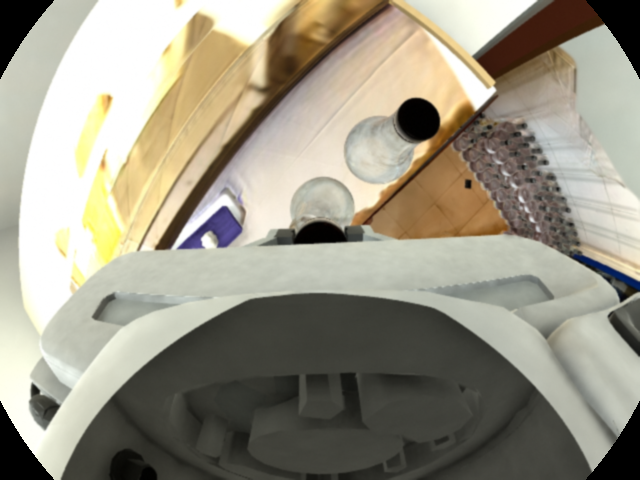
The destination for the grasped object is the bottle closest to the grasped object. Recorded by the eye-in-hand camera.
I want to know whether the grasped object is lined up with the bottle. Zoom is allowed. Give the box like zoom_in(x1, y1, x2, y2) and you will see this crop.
zoom_in(240, 160, 380, 300)
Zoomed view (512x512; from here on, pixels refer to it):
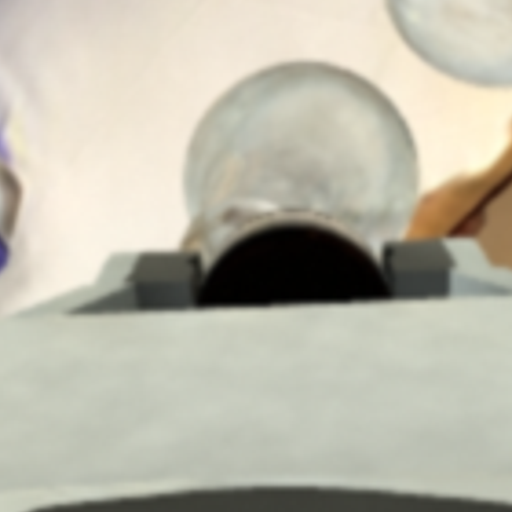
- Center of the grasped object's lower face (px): x=294, y=299
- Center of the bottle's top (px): x=235, y=280
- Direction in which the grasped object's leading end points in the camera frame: [-0.01, -0.24, 0.97]
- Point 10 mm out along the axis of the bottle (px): x=227, y=293
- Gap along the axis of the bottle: 21.0 mm
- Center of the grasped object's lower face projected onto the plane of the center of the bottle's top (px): x=304, y=270
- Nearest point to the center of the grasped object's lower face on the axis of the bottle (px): x=216, y=310
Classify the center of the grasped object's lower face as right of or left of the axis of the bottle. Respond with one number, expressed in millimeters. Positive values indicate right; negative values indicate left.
12.8
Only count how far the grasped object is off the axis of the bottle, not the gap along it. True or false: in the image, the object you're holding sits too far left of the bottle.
False
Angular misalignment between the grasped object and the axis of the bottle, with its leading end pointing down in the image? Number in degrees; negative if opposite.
0
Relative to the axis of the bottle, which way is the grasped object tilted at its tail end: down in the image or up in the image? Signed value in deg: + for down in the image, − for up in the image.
0
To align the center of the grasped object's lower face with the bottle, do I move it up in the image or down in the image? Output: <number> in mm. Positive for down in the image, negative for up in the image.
2.2
